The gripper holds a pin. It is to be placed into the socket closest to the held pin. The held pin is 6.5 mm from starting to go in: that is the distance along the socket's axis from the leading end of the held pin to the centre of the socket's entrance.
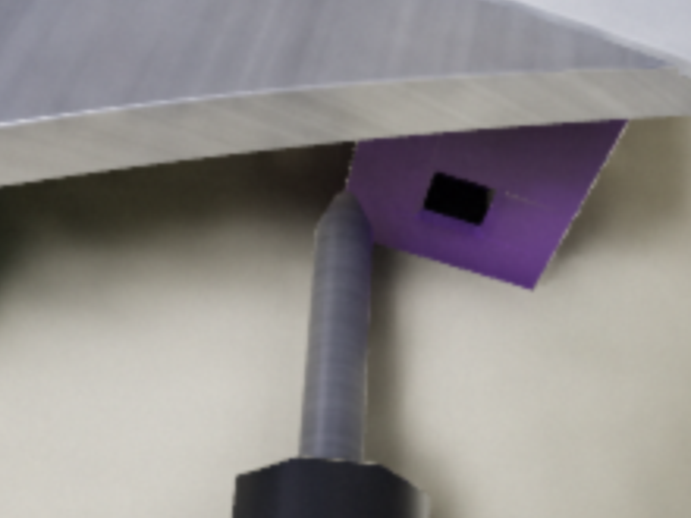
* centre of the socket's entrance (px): (457, 203)
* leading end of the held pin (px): (346, 196)
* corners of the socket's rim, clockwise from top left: (433, 174), (496, 192), (480, 231), (421, 214)
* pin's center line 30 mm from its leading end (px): (328, 506)
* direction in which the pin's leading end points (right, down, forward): [0.04, -0.86, 0.51]
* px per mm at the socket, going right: 10.3
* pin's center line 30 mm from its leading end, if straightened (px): (248, 497)
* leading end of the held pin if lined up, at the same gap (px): (445, 255)
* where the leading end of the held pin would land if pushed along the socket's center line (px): (363, 146)
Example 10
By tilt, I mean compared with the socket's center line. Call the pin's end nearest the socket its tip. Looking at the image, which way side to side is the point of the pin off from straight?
Left
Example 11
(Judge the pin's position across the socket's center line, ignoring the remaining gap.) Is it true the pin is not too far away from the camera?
Yes
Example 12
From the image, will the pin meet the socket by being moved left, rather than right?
No
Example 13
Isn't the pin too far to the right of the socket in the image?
No
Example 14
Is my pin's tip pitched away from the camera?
Yes.
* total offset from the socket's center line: 11.0 mm
